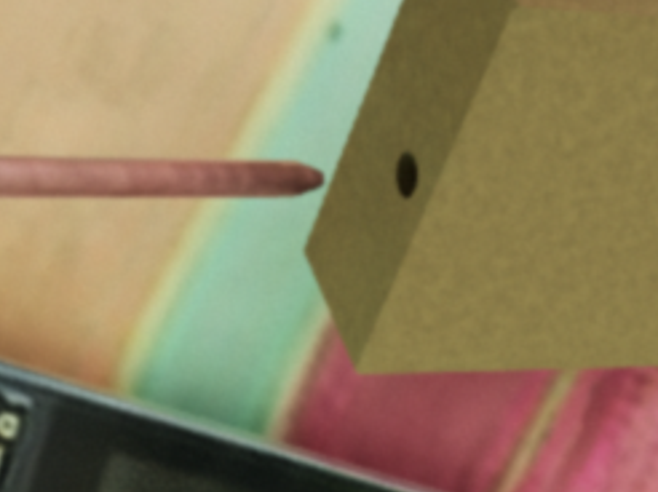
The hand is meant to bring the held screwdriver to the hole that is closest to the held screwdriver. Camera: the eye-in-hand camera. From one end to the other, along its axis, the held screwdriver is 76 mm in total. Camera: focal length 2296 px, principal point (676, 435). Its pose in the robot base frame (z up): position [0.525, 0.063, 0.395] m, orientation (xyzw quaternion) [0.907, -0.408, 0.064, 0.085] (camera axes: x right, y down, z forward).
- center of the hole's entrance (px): (406, 174)
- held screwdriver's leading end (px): (318, 178)
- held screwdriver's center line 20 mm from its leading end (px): (177, 178)
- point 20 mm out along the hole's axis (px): (229, 170)
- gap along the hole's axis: 6.6 mm
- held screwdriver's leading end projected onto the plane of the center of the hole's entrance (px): (373, 180)
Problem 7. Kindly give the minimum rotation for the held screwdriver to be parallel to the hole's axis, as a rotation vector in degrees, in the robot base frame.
[-16, -14, -1]
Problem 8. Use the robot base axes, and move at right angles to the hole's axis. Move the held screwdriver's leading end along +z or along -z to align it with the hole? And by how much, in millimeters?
7.3 mm +z
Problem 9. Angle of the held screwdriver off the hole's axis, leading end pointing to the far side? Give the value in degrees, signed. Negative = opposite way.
21.5
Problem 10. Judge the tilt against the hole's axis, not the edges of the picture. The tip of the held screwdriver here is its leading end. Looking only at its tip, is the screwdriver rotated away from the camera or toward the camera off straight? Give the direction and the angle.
Away from the camera, 21.5°
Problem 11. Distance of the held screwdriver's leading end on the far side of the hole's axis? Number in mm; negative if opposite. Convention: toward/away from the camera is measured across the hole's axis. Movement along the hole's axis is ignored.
7.9
